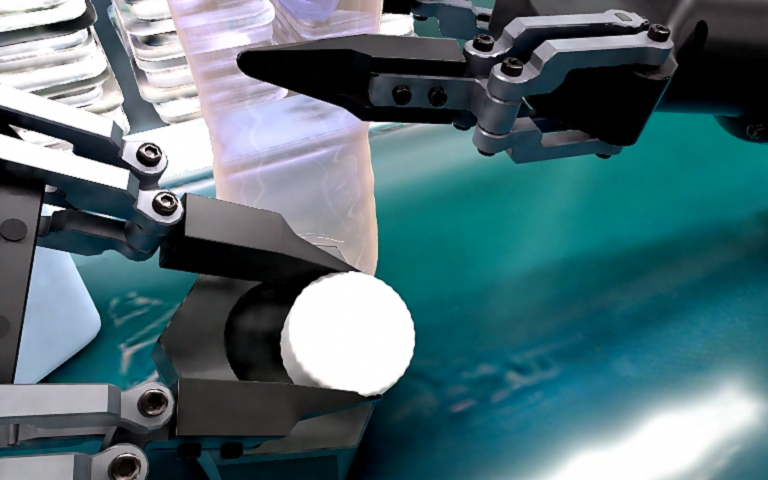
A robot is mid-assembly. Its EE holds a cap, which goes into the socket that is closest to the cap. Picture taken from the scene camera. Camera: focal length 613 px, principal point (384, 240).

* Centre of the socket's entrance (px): (289, 339)
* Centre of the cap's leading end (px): (341, 345)
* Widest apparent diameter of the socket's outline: 129 px
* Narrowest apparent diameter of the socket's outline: 120 px
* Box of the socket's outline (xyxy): [223, 279, 348, 405]
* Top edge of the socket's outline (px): (293, 280)
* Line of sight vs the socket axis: 24 degrees
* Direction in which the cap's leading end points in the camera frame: [-0.29, 0.44, 0.85]
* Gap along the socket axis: 8.4 mm
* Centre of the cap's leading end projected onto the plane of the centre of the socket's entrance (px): (331, 353)
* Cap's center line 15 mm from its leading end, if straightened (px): (361, 331)

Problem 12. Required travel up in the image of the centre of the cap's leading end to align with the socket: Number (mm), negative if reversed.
2.5

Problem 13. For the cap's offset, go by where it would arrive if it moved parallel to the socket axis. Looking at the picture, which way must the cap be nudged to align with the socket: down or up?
Up

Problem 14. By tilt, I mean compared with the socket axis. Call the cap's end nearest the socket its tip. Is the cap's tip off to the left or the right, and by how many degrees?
The right, 8°
